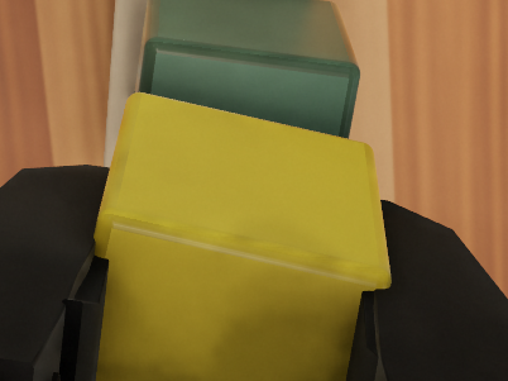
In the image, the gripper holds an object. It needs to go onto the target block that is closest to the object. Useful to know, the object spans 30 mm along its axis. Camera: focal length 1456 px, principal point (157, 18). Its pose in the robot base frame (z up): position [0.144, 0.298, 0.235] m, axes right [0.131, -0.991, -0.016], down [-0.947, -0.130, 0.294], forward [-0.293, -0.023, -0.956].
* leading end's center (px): (226, 219)
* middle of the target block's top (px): (238, 156)
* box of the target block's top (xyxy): [117, 38, 364, 268]
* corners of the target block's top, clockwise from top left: (145, 38), (364, 67), (327, 268), (117, 241)
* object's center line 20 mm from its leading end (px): (219, 309)
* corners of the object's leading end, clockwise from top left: (130, 85), (376, 141), (316, 346), (84, 293)
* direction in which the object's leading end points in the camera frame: [0.08, -0.34, 0.94]
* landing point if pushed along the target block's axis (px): (221, 155)
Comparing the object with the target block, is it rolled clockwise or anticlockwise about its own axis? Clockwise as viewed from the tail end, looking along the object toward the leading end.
clockwise
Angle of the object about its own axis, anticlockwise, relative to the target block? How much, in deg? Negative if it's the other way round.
-4
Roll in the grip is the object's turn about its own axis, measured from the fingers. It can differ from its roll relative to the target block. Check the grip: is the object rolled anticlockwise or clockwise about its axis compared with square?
clockwise
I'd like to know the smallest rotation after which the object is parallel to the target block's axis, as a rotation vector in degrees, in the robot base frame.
[3, 3, 0]
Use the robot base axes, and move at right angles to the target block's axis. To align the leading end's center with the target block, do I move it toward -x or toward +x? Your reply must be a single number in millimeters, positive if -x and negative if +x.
-0.1
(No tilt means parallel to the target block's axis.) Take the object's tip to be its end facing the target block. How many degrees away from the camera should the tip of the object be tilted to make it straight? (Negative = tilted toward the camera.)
3°
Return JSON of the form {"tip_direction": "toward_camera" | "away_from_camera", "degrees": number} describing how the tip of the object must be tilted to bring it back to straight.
{"tip_direction": "away_from_camera", "degrees": 3}
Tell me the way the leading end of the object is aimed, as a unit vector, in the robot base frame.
[0.06, -0.05, -1.00]
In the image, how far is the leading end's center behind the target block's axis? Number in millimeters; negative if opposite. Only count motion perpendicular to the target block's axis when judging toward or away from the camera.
-0.3
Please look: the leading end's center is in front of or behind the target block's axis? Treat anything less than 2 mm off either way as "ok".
ok
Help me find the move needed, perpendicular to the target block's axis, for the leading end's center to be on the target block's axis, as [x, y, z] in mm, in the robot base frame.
[0.1, -2.2, 0.0]
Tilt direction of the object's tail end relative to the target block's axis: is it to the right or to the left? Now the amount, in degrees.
4° left
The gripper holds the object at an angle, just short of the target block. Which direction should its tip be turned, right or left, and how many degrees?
Left, 4 degrees
